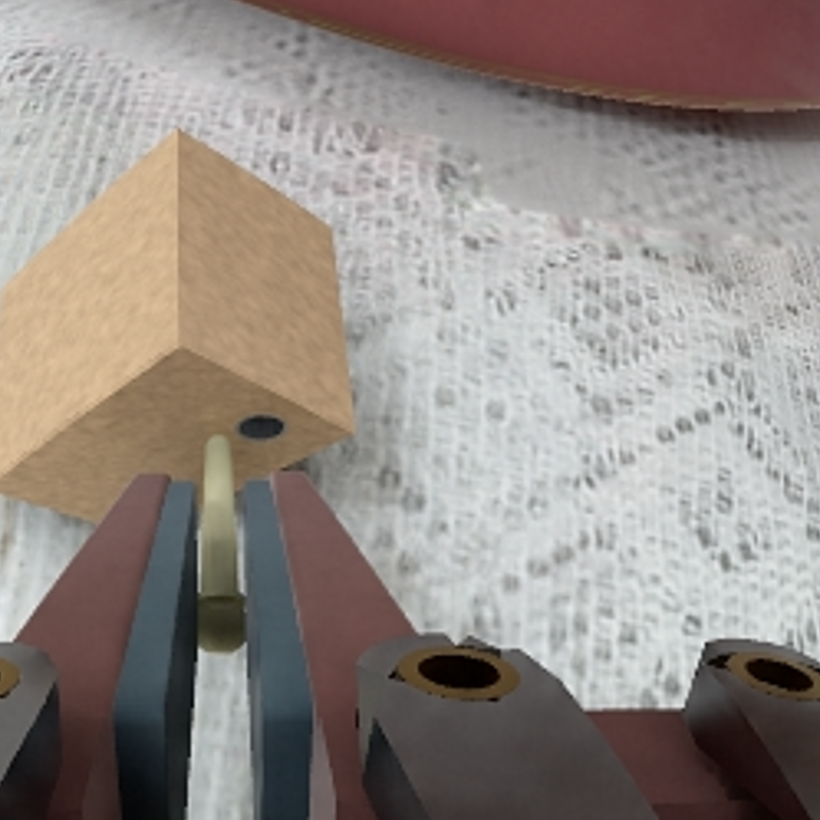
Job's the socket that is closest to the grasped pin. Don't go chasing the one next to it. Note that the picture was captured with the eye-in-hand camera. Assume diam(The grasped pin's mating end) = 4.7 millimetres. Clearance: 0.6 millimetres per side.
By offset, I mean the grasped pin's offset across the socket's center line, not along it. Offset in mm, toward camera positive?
-2 mm
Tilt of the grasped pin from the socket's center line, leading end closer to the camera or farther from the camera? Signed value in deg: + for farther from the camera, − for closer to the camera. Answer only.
1
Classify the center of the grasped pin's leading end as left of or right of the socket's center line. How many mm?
Left, 6 mm
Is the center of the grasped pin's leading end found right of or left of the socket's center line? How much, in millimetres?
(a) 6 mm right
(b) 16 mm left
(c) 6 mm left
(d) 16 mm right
c
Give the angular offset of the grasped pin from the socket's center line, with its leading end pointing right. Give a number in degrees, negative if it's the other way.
1
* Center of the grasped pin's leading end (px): (218, 439)
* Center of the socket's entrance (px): (261, 427)
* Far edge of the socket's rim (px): (261, 439)
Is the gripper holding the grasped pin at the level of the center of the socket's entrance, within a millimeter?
Yes
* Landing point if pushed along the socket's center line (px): (218, 438)
